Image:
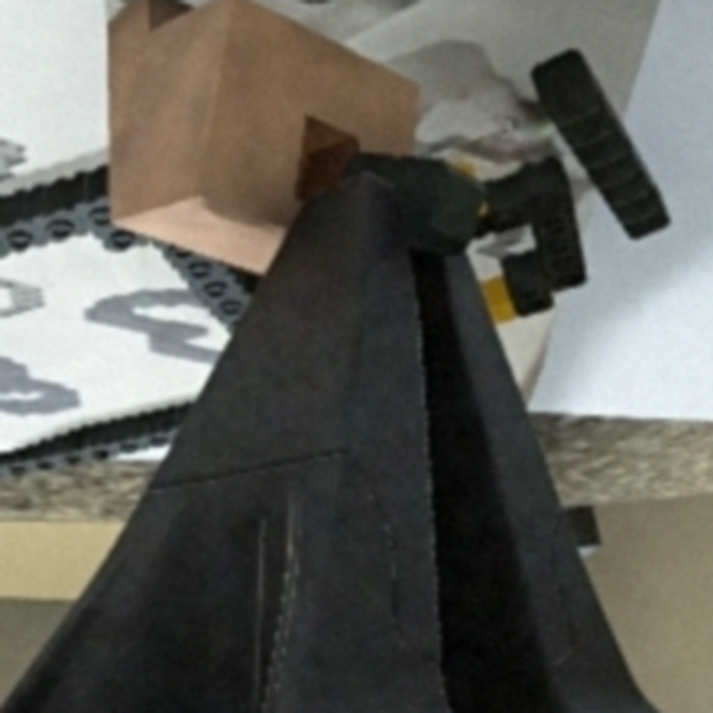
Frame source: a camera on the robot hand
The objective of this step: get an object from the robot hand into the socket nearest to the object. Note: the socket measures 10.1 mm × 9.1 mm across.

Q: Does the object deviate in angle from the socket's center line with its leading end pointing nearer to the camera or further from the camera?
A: further
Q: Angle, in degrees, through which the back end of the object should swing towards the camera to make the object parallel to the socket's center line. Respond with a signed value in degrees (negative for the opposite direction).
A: -5
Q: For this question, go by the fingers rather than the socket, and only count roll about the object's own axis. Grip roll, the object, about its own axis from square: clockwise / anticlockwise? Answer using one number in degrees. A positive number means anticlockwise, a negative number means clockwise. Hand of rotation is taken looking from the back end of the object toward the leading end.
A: -1
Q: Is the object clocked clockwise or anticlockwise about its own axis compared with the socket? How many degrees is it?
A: clockwise, 3°
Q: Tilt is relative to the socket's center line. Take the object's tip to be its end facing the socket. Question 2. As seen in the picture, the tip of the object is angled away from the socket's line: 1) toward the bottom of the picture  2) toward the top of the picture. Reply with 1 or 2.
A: 2
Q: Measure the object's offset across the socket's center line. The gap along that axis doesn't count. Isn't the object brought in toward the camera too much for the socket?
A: No
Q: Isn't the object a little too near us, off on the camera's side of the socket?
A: No
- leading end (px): (359, 197)
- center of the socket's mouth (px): (331, 168)
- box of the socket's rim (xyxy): [294, 115, 362, 218]
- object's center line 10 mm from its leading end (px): (422, 205)
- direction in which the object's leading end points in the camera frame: [-0.61, -0.04, 0.79]
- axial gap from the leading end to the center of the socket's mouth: 2 mm
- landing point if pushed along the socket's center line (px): (346, 201)
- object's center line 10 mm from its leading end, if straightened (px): (422, 181)
